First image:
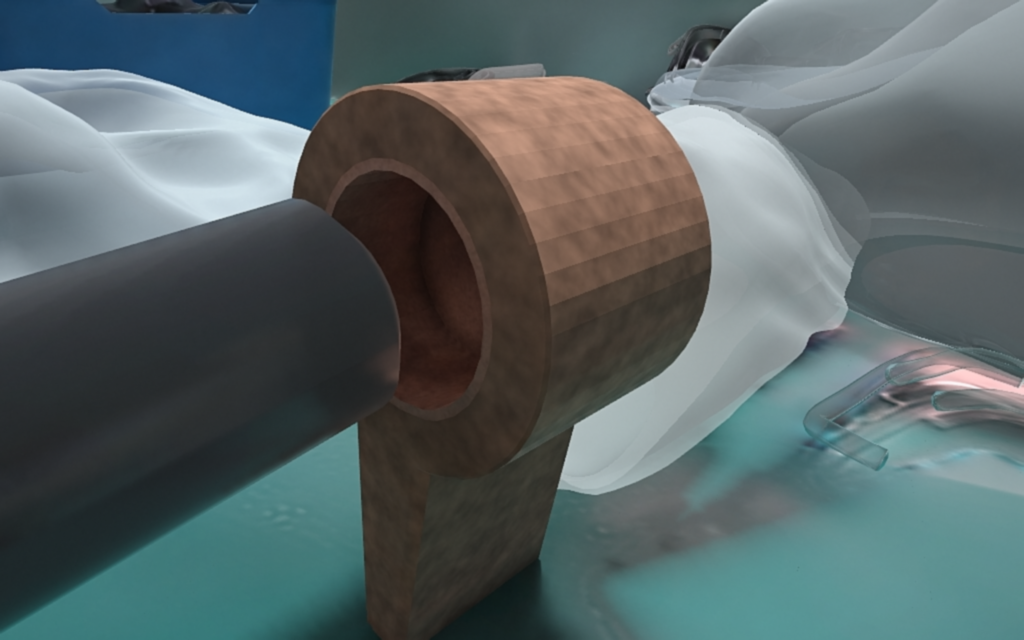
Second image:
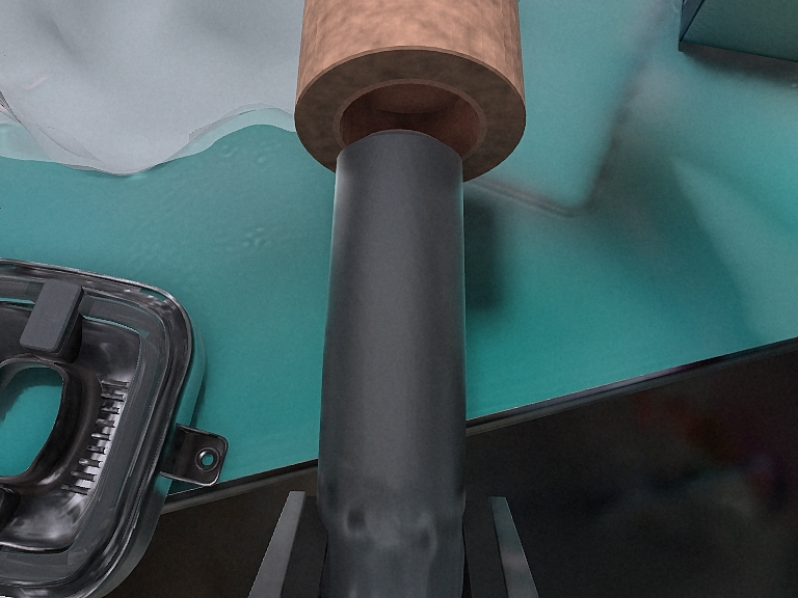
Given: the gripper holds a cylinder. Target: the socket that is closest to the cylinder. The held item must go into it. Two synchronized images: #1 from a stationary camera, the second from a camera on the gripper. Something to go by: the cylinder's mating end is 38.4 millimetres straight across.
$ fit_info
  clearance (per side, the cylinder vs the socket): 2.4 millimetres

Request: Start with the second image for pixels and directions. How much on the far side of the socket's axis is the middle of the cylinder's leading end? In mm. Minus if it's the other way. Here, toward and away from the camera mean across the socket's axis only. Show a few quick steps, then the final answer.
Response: The second image: leading end at [400, 150], socket at [409, 131]
The first image: leading end at [352, 297], socket at [396, 294]
Let g be the gap along the axis, d the offset away from the second image's camera, and s the offset to the right in the second image
s ≈ -2.9 mm
In the second image it looks 5.5 mm out along the axis: 0.8 g + 0.59 d + 0.01 s = 5.5
In the first image it looks -1.6 mm across the axis (down is positive): 0.9 d + 0.43 s = -1.6
Solving: g = 7.2 mm, d = -0.4 mm
=> -0.4

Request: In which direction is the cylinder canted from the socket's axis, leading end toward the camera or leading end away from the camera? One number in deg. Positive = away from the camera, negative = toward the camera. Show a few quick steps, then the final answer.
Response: Leading end at [400, 150]
50 mm back along its center line: [395, 310]
If it were straight, that would be at [397, 303]
The difference has a component of 8.4 px away from the camera
At about 1.27 px/mm, that's 8.4 / 1.27 = 6.6 mm
Its back end leans asin(6.6 / 50) = 8° that way, so its leading end points toward the camera
=> -8

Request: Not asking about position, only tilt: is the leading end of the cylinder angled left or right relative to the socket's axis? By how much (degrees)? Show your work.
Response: Leading end at [400, 150]
50 mm back along its center line: [395, 310]
If it were straight, that would be at [397, 303]
The difference has a component of 2.5 px left
At about 3.57 px/mm, that's 2.5 / 3.57 = 0.7 mm
Its back end leans asin(0.7 / 50) = 1° that way, so its leading end points right
=> right, 1°
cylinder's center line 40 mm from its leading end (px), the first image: [112, 401]
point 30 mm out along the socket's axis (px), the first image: [236, 342]
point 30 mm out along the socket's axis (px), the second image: [409, 217]
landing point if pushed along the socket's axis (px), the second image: [400, 130]
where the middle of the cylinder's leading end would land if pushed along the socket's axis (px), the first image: [386, 288]

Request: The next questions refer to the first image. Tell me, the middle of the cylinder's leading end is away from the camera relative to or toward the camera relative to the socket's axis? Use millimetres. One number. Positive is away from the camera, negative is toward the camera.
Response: 2.4

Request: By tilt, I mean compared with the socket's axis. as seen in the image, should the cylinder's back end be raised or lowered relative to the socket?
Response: it should be raised.

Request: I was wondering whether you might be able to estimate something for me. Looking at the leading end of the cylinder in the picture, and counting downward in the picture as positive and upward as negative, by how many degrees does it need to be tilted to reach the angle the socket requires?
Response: +7°
